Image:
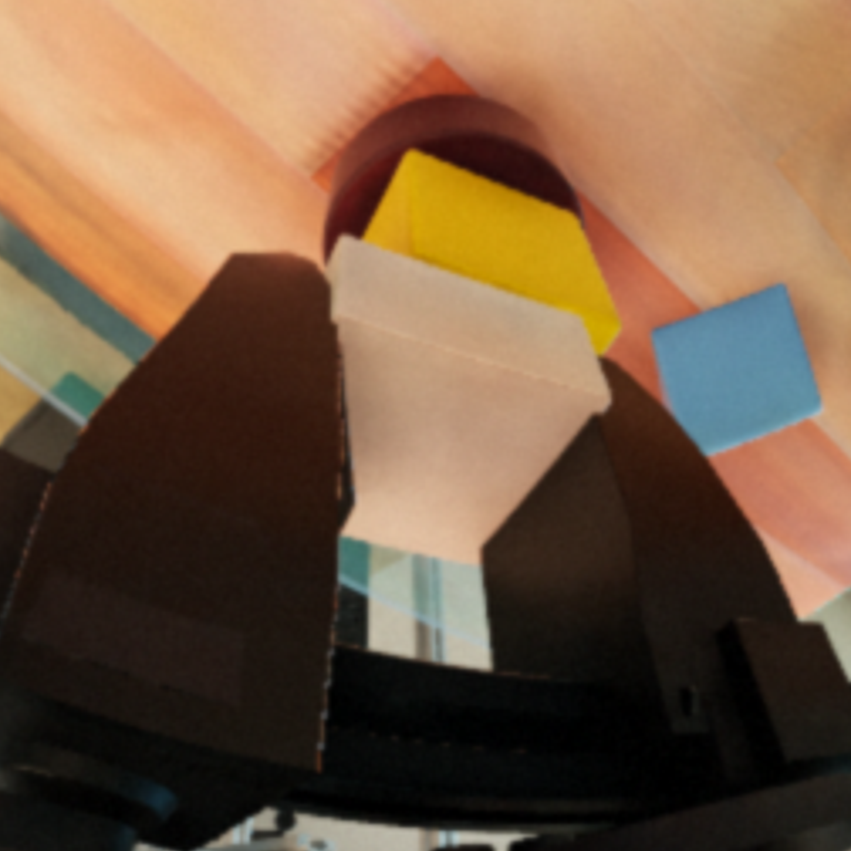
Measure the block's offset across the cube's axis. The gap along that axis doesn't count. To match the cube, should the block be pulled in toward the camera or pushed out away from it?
Pushed out

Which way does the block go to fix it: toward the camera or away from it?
Away from the camera, 6 mm.

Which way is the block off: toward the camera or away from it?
Toward the camera, 6 mm.

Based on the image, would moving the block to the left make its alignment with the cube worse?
Yes

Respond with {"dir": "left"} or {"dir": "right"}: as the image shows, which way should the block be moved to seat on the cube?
{"dir": "right"}

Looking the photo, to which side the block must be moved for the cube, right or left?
Right
